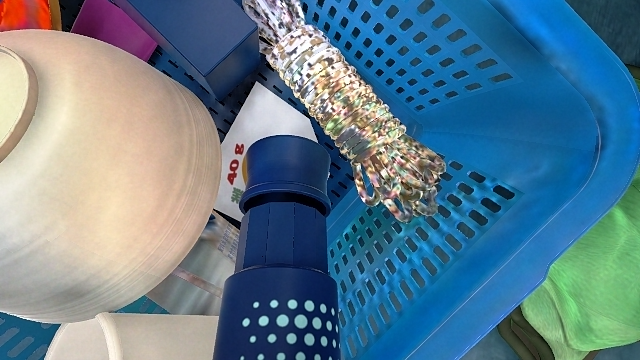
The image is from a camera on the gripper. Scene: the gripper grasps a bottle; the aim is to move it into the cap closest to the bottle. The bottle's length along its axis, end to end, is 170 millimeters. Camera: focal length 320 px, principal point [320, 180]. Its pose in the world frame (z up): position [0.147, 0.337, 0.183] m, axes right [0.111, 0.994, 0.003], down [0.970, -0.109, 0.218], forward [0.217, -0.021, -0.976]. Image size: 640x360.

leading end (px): [284, 223]
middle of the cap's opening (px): [285, 210]
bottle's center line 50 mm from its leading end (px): [279, 334]
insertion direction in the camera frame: [0.01, -0.88, 0.48]
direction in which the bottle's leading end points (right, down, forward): [-0.02, -0.81, 0.58]
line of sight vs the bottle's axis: 62 deg
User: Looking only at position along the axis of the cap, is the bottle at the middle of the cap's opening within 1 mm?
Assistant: no
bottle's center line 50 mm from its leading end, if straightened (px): [277, 335]
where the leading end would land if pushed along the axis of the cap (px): [285, 206]
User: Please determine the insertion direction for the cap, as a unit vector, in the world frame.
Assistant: [-0.74, 0.09, -0.66]
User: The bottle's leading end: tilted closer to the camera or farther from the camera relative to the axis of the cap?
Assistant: farther
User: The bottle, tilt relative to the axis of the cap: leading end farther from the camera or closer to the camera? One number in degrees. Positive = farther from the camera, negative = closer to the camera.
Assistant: 7
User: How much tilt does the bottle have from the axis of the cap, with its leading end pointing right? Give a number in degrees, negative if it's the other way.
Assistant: -1
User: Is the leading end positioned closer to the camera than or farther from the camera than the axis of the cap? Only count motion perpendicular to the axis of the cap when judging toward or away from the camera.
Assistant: closer
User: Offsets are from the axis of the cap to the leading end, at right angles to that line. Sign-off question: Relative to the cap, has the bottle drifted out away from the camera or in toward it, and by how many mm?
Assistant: In toward the camera, 5.2 mm
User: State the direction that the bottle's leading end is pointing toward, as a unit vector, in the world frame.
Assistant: [-0.66, 0.06, -0.75]
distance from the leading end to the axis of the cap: 5.2 mm
